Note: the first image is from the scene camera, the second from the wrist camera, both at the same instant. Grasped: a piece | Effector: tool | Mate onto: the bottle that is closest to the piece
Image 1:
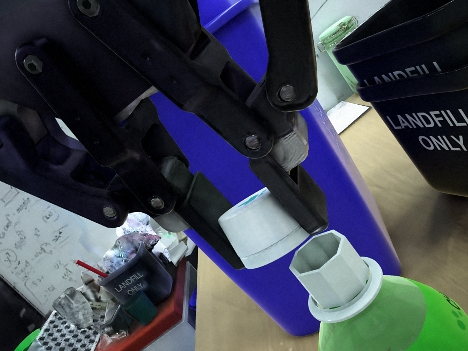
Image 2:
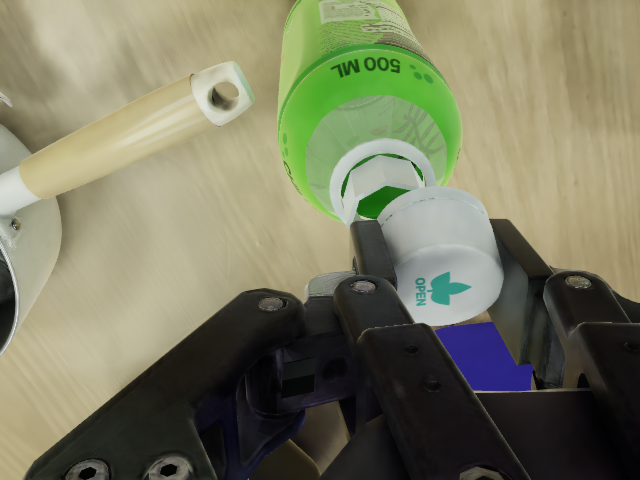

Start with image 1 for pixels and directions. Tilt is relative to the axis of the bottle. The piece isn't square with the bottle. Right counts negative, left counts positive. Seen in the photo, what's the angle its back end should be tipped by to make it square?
7°
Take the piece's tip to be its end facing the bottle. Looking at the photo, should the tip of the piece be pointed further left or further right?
It should be pointed further right.
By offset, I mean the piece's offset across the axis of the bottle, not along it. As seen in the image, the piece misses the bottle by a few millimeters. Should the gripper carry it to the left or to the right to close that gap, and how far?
To the right, 9.6 mm
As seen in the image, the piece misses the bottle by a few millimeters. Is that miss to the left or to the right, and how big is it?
To the left, 9.6 mm
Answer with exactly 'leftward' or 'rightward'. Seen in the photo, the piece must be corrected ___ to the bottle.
rightward
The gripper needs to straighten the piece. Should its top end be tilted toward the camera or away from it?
toward
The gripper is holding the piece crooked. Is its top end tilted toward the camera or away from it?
away
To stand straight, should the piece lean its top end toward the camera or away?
toward
